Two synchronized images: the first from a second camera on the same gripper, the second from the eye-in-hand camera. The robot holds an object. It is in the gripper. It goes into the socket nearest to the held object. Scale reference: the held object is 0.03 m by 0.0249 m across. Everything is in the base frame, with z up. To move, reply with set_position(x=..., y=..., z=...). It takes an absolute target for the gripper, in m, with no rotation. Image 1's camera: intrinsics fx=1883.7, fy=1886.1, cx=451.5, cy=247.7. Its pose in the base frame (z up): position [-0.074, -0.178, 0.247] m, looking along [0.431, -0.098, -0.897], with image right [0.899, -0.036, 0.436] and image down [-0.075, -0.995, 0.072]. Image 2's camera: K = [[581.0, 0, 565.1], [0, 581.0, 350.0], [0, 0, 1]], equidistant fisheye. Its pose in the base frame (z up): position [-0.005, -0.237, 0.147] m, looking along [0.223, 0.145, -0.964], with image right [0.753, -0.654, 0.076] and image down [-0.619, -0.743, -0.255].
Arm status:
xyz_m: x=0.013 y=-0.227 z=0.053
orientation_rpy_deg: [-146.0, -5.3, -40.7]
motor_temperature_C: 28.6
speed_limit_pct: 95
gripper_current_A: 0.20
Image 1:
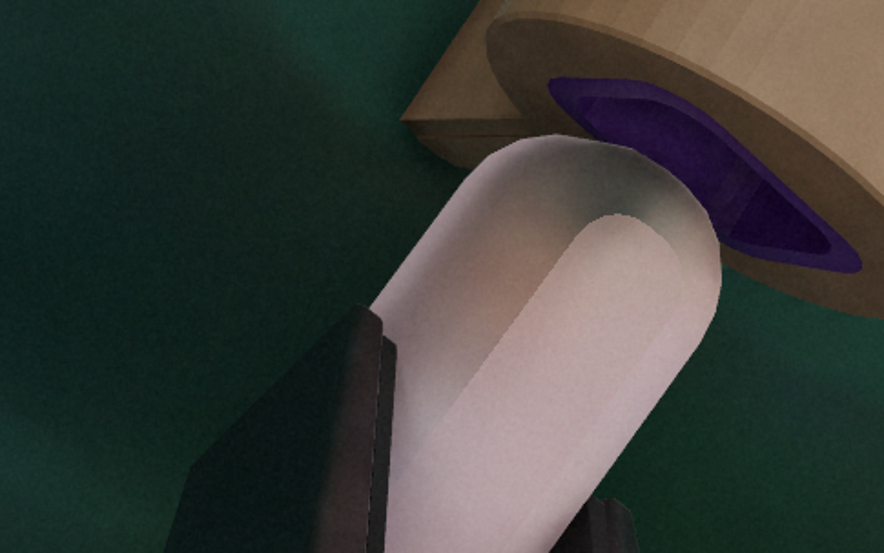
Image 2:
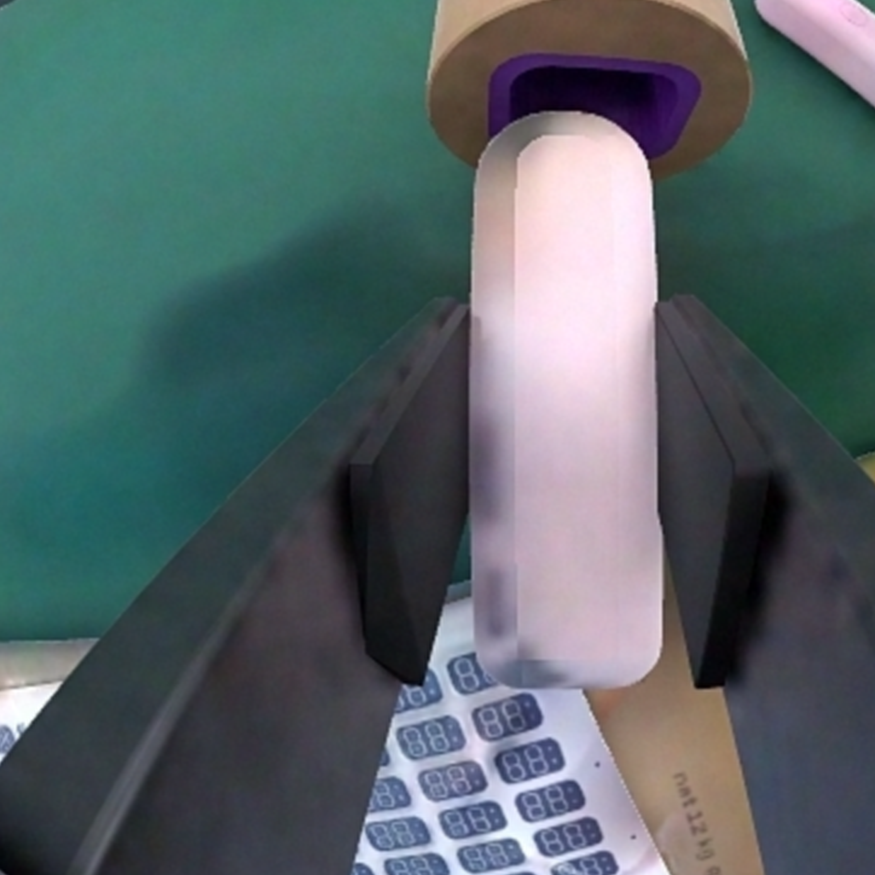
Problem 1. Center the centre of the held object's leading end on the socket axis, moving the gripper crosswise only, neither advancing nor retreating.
set_position(x=0.017, y=-0.230, z=0.055)
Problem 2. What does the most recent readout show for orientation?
[-146.0, -5.3, -40.7]
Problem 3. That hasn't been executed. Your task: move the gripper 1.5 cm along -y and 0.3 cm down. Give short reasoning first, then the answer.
Now at x=0.013 y=-0.227 z=0.053
Move by x=0.000 y=-0.015 z=-0.003
x: 0.013 + 0.000 = 0.013
y: -0.227 - 0.015 = -0.242
z: 0.053 - 0.003 = 0.050
So: set_position(x=0.013, y=-0.242, z=0.050)
